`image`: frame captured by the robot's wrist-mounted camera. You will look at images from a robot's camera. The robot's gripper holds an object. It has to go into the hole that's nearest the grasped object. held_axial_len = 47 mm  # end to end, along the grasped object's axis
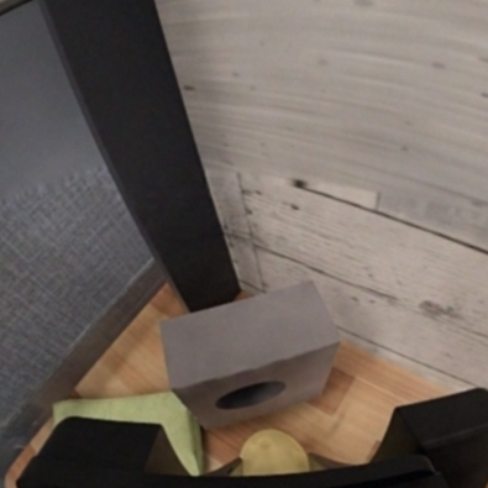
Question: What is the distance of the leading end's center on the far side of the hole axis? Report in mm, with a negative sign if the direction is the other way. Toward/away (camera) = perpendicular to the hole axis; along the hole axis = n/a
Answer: +2.9
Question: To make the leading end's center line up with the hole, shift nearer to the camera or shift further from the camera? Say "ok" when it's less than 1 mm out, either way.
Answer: nearer
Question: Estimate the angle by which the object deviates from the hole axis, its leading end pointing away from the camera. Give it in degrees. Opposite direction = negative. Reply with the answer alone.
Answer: -6
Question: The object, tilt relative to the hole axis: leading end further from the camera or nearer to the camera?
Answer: nearer
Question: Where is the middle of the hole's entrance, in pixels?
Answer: (251, 396)
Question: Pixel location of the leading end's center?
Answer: (261, 430)
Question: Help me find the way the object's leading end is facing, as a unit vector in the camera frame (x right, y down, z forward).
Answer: [-0.29, -0.77, 0.57]
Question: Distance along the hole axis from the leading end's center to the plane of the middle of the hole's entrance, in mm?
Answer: 17.5 mm
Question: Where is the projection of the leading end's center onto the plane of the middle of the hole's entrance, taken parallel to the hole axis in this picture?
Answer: (250, 398)
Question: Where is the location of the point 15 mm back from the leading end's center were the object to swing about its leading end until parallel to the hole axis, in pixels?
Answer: (270, 459)
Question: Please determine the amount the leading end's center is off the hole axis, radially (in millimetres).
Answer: 2.9 mm
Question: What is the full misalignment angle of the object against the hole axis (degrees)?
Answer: 6°
